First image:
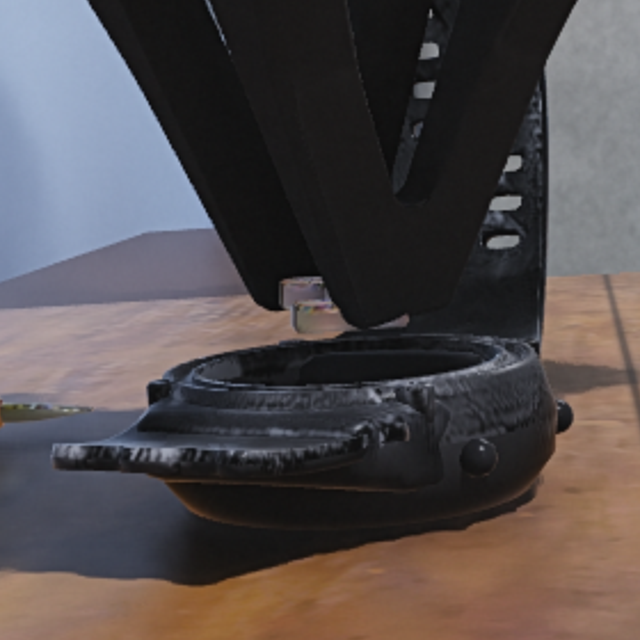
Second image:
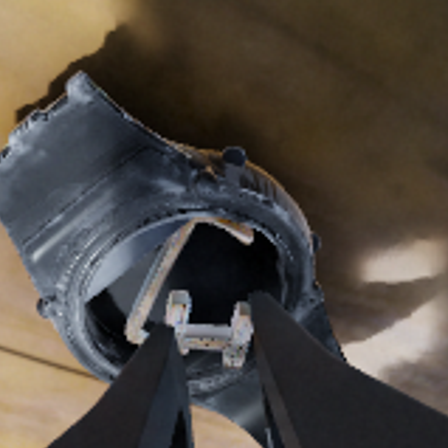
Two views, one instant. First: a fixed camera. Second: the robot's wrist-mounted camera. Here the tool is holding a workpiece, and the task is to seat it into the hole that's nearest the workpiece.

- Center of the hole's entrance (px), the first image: [347, 361]
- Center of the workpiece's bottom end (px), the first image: [337, 316]
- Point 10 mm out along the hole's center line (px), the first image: [341, 279]
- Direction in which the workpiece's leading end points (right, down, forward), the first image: [0.01, 0.97, 0.24]
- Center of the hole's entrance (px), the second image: [190, 306]
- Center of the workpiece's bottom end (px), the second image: [206, 324]
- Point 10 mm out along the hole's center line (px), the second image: [203, 345]
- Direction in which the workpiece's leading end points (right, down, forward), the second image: [-0.12, -0.50, 0.86]
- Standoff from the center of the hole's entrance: 5.3 mm
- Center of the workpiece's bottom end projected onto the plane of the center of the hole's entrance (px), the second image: [199, 304]
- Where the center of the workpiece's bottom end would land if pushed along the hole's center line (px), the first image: [340, 359]
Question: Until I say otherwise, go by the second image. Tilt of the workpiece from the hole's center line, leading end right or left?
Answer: Right
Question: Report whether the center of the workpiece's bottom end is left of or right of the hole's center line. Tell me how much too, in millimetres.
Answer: Right, 1.7 mm
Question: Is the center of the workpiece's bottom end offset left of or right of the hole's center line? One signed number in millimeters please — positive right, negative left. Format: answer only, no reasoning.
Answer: 1.7
